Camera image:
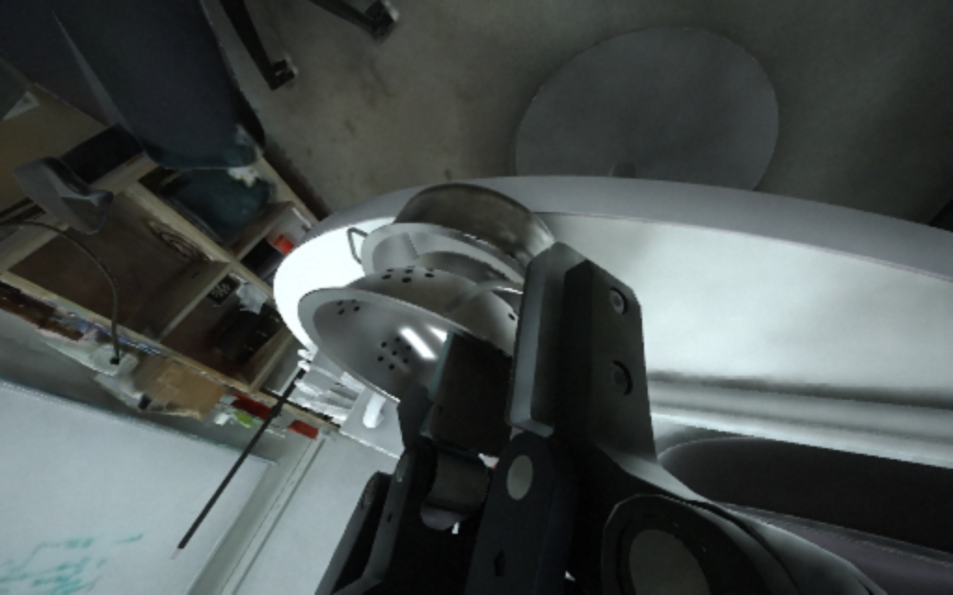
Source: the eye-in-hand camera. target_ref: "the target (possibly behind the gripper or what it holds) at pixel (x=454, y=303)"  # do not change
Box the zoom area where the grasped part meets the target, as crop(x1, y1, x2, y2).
crop(270, 0, 730, 460)
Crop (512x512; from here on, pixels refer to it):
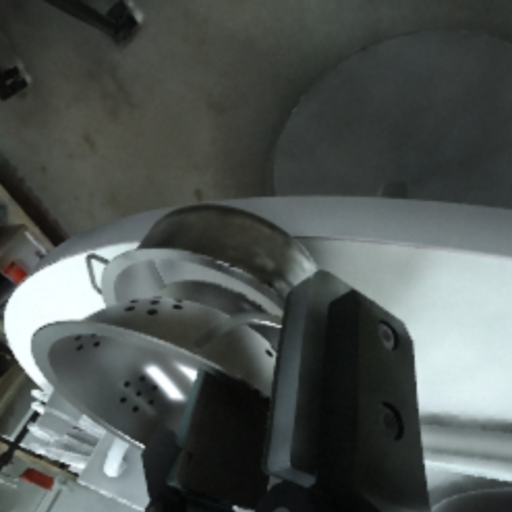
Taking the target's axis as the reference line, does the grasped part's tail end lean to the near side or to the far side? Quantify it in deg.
Near side, 3°
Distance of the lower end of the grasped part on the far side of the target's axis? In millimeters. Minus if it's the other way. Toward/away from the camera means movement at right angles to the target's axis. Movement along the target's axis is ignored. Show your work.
Leading end at (219, 334), target at (206, 338)
Gap along the axis ≈ 4.8 mm
Pushed straight in, it lands at (224, 325)
Its miss has a component of 19.7 px to the near side
Scale that way ≈ 1.19 px/mm
Offset = 19.7 / 1.19 = 16.6 mm
So: -16.6
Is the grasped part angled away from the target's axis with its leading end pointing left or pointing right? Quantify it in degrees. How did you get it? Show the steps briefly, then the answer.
Leading end at (219, 334)
30 mm back along its center line: (187, 401)
If it were straight, that would be at (188, 403)
The difference has a component of 2.1 px left
At about 2.92 px/mm, that's 2.1 / 2.92 = 0.7 mm
Its tail end leans asin(0.7 / 30) = 1° that way, so its leading end points right
So: Right, 1°
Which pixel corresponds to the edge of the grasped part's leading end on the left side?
(154, 302)
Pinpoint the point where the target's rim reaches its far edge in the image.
(190, 374)
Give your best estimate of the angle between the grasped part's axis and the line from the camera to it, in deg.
57°
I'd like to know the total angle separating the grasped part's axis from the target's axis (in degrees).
4°
